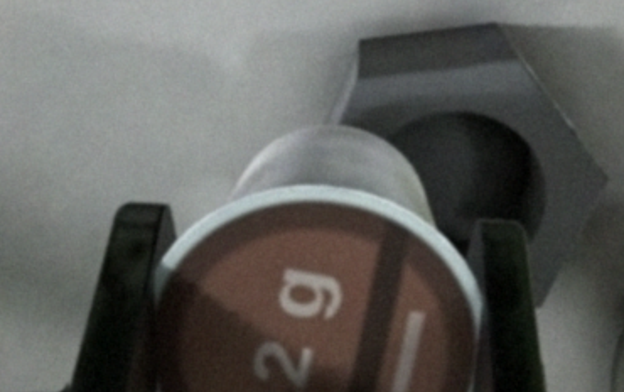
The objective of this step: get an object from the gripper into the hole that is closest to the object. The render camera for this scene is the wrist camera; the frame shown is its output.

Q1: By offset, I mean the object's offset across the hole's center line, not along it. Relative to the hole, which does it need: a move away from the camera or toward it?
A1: away
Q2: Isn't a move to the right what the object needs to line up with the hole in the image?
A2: Yes
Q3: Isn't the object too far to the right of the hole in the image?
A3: No
